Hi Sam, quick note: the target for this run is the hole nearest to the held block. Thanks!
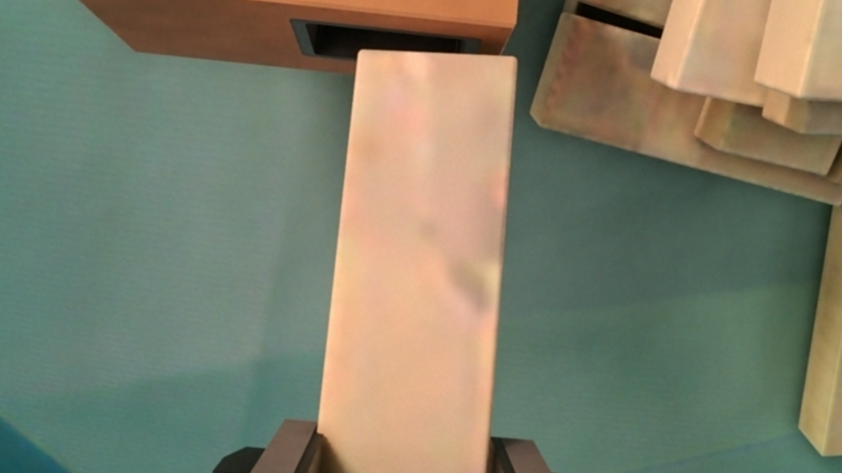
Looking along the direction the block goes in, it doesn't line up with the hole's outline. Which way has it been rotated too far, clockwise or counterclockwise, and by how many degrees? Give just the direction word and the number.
counterclockwise 8.9
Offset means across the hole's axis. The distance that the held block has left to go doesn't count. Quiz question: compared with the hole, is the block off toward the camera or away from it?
Toward it
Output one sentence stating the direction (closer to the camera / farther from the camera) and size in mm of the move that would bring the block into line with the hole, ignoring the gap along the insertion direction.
Move it 4.5 mm farther from the camera.
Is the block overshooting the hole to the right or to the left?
right
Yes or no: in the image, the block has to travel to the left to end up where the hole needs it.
Yes
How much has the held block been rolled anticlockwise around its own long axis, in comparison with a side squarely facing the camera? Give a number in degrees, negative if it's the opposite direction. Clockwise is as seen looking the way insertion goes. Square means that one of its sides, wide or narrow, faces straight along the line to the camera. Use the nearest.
6.1
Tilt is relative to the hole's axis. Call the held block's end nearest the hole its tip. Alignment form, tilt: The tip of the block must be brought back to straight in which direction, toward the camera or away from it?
The tip must be brought back 4.6° toward the camera.
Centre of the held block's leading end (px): (440, 69)
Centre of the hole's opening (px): (386, 47)
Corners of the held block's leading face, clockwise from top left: (357, 47), (518, 54), (515, 89), (373, 82)
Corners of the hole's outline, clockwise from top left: (304, 22), (467, 40), (457, 69), (314, 54)
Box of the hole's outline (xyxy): [304, 22, 467, 69]
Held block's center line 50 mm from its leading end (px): (412, 379)
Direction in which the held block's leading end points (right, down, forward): [0.09, -0.98, 0.15]
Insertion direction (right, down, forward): [0.09, -0.99, 0.07]
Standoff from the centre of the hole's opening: 4.2 mm
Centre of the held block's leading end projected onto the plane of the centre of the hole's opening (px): (442, 44)
